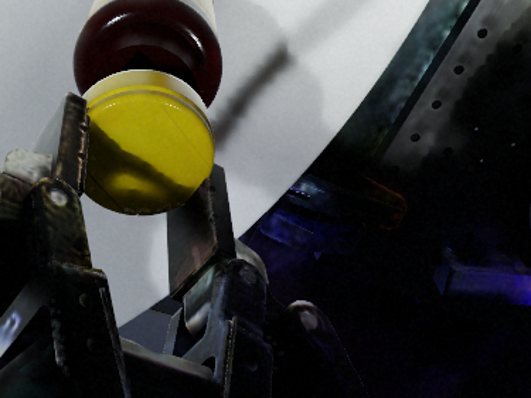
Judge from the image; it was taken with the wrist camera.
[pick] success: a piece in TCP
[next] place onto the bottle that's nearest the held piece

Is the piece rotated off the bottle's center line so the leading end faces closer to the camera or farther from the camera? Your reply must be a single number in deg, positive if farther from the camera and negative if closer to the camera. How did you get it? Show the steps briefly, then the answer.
Leading end at [141, 131]
10 mm back along its center line: [141, 150]
If it were straight, that would be at [139, 146]
The difference has a component of 3.8 px farther from the camera
At about 3.25 px/mm, that's 3.8 / 3.25 = 1.2 mm
Its rear end leans asin(1.2 / 10) = 7° that way, so its leading end points closer to the camera
Final answer: -7

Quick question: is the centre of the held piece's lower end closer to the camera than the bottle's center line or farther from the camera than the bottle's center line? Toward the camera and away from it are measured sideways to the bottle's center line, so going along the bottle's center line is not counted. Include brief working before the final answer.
Leading end at [141, 131], bottle at [143, 97]
Gap along the axis ≈ 12.9 mm
Pushed straight on, it lands at [143, 113]
Its miss has a component of 16.7 px farther from the camera
Scale that way ≈ 3.06 px/mm
Offset = 16.7 / 3.06 = 5.5 mm
Final answer: farther

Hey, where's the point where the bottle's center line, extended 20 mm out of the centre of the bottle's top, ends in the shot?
[140, 124]

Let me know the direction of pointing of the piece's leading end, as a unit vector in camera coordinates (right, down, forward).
[-0.06, -0.56, 0.83]

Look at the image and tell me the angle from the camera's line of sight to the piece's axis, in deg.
32°
